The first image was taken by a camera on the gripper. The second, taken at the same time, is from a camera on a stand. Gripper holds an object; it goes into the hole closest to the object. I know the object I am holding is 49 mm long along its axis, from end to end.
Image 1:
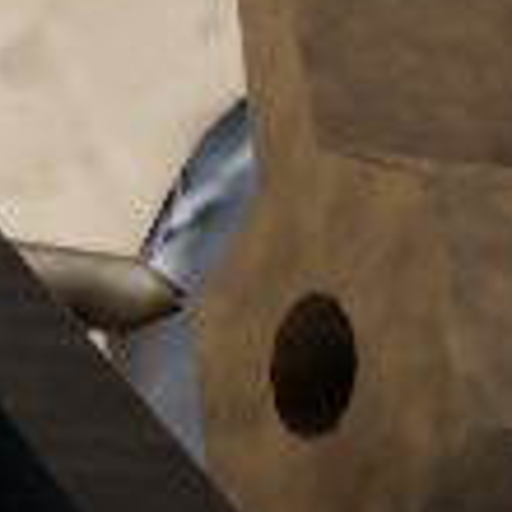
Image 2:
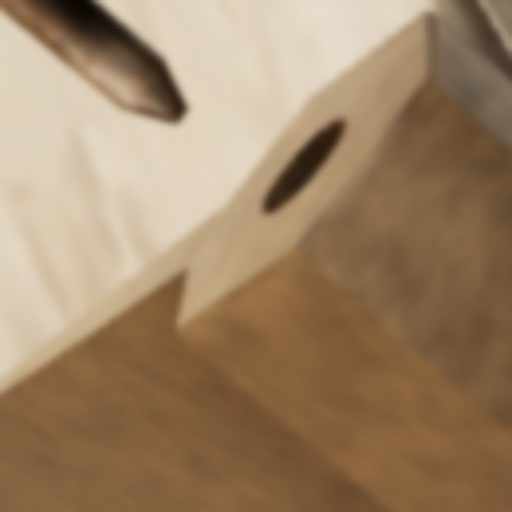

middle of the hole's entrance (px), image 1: [312, 366]
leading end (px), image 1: [179, 300]
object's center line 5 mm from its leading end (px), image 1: [91, 290]
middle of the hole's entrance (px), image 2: [303, 166]
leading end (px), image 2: [182, 117]
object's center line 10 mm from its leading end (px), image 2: [51, 8]
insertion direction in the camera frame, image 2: [0.73, 0.64, 0.25]
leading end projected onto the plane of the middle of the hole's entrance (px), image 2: [271, 192]
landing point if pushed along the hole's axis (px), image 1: [299, 310]
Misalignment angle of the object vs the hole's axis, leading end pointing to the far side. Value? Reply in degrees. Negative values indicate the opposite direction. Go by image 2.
-2
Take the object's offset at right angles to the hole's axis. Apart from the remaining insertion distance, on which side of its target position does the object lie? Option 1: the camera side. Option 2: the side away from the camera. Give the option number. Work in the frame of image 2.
2
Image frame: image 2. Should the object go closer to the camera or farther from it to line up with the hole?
Closer
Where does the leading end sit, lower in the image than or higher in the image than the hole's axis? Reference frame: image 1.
higher
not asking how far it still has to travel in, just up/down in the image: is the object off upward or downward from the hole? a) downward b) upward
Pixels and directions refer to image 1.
b
